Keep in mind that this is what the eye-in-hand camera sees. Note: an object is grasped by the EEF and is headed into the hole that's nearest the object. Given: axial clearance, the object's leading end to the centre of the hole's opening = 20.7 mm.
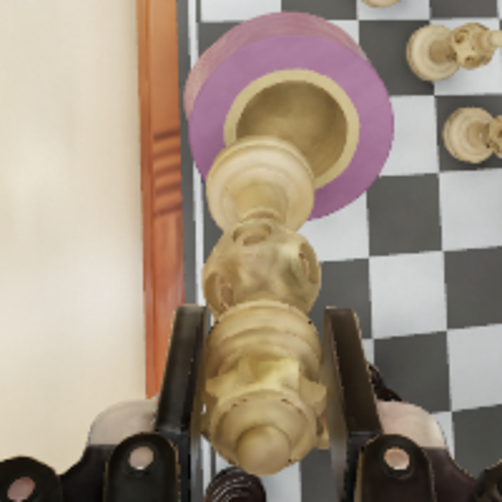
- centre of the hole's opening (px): (292, 134)
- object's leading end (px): (260, 184)
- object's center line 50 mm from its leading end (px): (266, 273)
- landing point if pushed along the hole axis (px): (258, 156)

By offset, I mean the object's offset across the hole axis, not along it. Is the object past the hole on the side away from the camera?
Yes

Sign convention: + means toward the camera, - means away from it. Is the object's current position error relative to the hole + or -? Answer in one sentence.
The error is -.

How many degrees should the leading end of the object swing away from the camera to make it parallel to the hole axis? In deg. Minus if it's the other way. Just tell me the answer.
-1

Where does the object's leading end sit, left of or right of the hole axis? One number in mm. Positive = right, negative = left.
-13.7

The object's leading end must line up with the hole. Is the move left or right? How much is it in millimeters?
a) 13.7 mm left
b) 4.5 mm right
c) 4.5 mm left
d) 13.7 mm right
d
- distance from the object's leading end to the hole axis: 15.3 mm
